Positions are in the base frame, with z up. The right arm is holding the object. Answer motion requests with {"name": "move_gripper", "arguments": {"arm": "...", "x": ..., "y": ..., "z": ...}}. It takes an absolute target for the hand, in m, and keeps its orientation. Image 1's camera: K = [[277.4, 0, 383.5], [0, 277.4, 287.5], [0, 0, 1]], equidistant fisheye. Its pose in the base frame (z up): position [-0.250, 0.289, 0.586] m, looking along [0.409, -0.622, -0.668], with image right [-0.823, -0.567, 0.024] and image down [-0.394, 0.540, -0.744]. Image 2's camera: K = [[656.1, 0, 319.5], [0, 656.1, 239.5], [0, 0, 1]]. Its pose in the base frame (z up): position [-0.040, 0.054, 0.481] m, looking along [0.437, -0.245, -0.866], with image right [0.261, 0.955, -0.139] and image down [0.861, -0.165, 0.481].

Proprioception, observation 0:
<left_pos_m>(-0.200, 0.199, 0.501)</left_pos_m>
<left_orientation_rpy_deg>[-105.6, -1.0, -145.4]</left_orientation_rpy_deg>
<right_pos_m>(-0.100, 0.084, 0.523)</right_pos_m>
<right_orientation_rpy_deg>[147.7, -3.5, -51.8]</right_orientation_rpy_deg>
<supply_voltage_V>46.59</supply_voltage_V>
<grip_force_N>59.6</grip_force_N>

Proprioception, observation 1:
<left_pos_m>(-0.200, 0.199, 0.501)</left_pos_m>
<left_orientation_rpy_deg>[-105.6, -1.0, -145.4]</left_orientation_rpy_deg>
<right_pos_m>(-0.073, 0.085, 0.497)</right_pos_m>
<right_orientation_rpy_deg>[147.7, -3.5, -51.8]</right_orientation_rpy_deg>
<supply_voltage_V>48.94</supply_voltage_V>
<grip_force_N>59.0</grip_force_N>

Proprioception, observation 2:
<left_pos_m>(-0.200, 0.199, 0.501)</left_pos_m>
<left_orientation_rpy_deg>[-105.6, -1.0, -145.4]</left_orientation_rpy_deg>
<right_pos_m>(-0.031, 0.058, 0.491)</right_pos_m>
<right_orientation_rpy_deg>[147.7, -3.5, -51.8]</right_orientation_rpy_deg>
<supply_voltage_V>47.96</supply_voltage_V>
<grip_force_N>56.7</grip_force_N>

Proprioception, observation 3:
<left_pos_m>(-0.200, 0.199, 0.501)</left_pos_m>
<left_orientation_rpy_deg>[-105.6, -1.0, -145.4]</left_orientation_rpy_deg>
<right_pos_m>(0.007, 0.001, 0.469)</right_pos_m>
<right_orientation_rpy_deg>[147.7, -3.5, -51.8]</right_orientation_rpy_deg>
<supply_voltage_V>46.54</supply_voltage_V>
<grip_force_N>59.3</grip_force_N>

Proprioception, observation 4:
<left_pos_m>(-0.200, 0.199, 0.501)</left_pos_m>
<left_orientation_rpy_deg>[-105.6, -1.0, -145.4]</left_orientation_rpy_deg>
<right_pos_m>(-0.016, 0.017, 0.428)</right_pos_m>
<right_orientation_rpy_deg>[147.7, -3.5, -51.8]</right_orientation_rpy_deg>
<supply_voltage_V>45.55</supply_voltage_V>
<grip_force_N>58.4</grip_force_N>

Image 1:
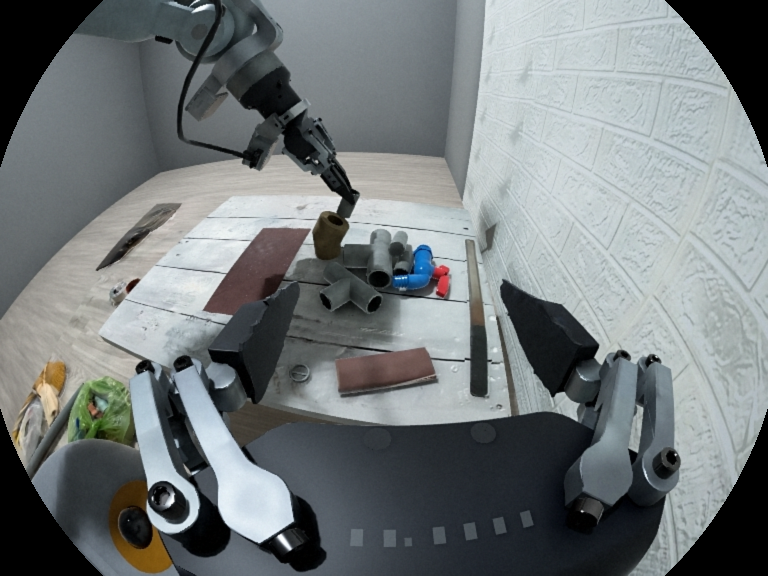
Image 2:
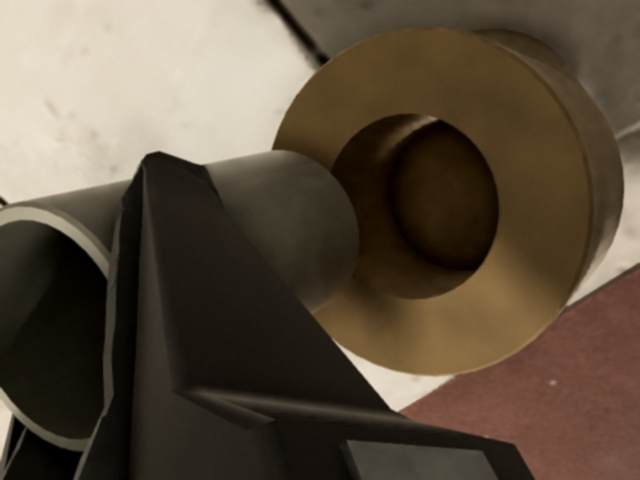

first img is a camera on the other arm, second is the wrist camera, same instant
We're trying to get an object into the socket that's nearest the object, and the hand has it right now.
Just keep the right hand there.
{"name": "move_gripper", "arguments": {"arm": "right", "x": -0.016, "y": 0.017, "z": 0.428}}
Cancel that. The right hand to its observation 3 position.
{"name": "move_gripper", "arguments": {"arm": "right", "x": 0.007, "y": 0.001, "z": 0.469}}
